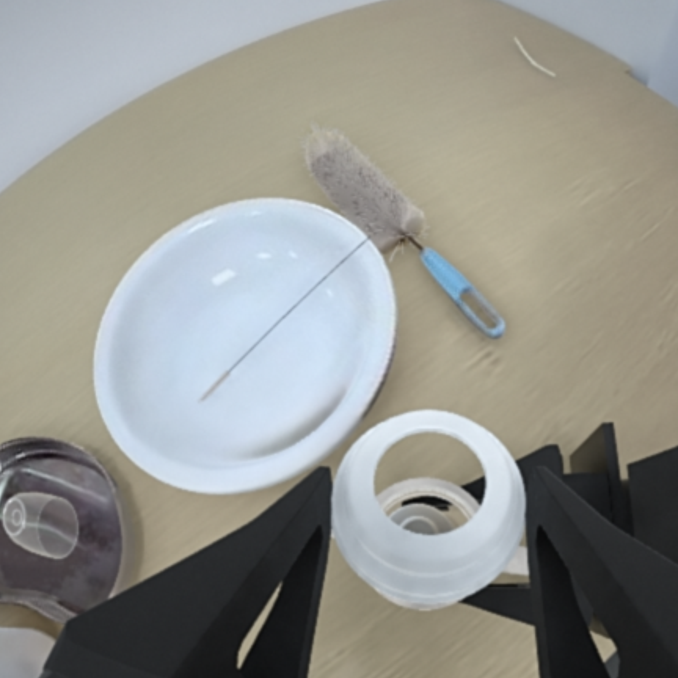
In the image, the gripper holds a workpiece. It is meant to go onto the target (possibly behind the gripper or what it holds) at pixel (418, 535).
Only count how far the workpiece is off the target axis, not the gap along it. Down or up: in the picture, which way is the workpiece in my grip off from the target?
up

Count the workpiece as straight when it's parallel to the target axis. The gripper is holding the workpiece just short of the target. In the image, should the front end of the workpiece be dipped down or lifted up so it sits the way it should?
up

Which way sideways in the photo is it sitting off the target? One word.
right

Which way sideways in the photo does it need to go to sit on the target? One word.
left
